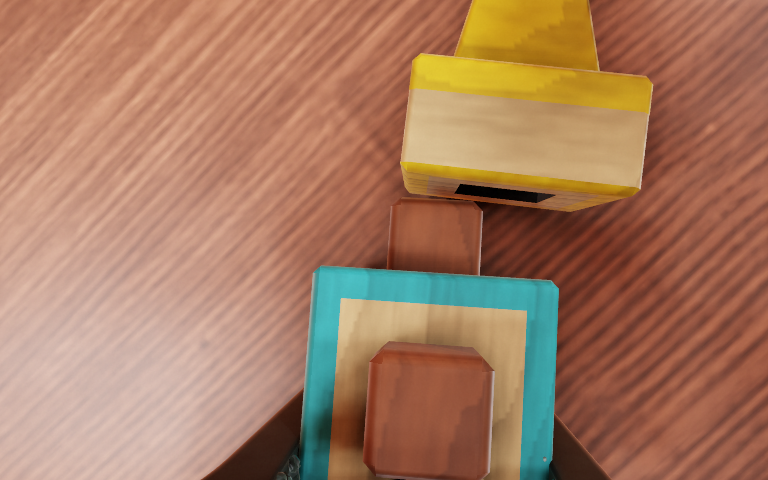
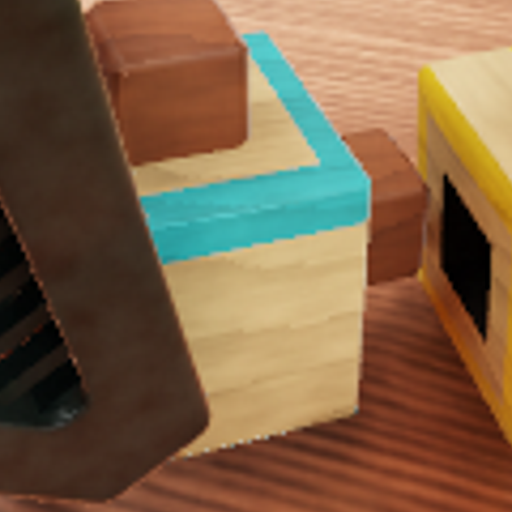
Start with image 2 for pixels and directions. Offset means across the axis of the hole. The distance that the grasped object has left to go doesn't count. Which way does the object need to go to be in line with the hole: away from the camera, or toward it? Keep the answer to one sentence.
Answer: It needs to go toward the camera.

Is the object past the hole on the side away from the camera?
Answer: Yes

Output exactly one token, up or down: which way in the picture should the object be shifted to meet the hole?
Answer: down

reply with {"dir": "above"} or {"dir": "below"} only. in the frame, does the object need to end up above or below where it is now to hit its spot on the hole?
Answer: {"dir": "below"}

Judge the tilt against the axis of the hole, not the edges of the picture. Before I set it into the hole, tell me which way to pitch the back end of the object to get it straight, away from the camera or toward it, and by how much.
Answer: Away from the camera by 5°

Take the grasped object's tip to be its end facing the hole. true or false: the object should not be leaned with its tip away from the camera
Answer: true
